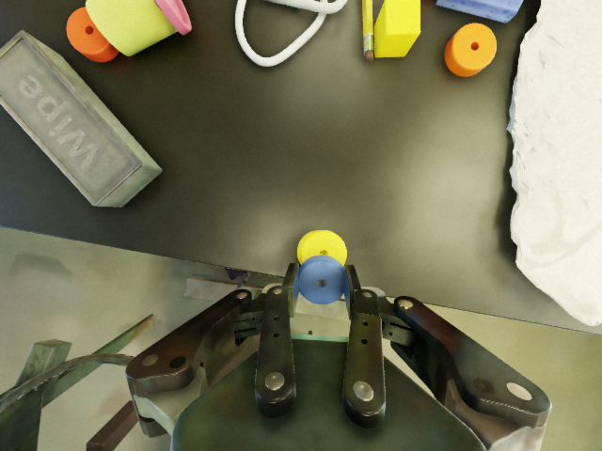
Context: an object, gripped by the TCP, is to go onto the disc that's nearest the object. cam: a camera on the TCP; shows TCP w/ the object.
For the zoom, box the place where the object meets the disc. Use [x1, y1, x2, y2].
[250, 210, 410, 370]
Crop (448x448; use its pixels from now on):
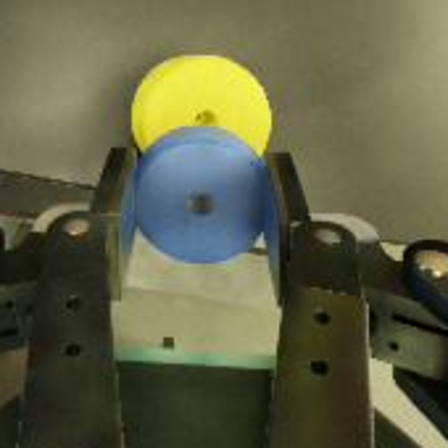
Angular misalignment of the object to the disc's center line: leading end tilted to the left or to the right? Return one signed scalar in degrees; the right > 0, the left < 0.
6
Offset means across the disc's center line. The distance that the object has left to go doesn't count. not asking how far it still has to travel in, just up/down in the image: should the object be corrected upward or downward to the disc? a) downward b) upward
b
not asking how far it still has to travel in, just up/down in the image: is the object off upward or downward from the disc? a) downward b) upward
a
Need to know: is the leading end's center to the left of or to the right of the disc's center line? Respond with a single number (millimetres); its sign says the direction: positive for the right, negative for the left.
-2
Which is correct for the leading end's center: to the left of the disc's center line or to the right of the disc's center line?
Left
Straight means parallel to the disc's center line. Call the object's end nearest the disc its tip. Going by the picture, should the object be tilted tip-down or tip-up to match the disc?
tip-down
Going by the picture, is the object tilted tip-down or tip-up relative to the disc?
tip-up
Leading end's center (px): (200, 184)
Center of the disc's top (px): (206, 122)
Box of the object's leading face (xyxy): [134, 122, 267, 243]
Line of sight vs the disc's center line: 12°
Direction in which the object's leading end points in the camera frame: [0.09, -0.25, 0.96]
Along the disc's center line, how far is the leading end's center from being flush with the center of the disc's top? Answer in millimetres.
Unclear when looking along the axis: about 0 to 14 mm. A side view would settle it.
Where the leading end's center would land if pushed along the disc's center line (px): (198, 180)
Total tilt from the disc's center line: 13°
